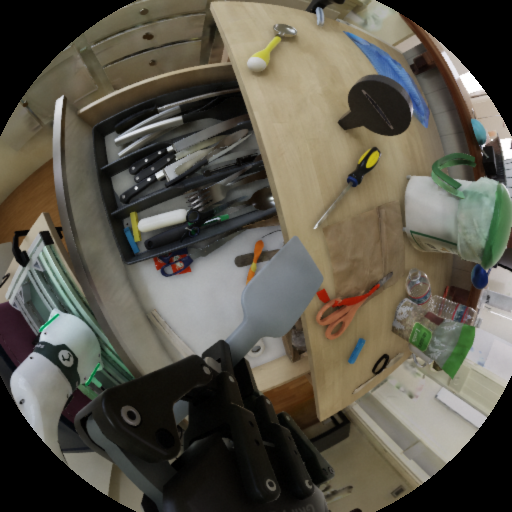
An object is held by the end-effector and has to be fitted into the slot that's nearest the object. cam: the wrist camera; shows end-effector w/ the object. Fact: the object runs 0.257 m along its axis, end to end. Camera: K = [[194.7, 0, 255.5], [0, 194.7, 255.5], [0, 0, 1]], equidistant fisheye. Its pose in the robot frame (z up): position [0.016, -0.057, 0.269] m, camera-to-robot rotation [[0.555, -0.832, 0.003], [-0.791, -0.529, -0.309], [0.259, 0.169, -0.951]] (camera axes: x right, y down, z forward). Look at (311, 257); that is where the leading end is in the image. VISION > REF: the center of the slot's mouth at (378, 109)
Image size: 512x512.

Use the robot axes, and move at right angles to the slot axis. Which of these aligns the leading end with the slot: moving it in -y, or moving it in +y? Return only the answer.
+y
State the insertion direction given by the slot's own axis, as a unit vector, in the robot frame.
[1.00, 0.00, 0.00]
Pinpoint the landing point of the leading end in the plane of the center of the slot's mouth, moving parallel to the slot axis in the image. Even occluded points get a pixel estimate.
(387, 114)
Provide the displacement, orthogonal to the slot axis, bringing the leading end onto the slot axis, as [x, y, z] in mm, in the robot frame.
[0.0, 12.2, -7.0]
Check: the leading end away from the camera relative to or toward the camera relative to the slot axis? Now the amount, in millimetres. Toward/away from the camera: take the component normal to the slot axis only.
0.0 mm
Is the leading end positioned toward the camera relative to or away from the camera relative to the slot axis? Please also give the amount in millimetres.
0.0 mm
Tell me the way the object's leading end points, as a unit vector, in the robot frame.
[0.91, -0.28, -0.32]
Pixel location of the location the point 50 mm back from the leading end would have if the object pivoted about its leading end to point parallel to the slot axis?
(280, 304)
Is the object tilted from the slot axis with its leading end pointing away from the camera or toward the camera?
Away
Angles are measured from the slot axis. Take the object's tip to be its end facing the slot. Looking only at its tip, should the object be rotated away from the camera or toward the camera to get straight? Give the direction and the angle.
Toward the camera, 24°
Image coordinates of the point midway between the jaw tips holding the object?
(225, 358)
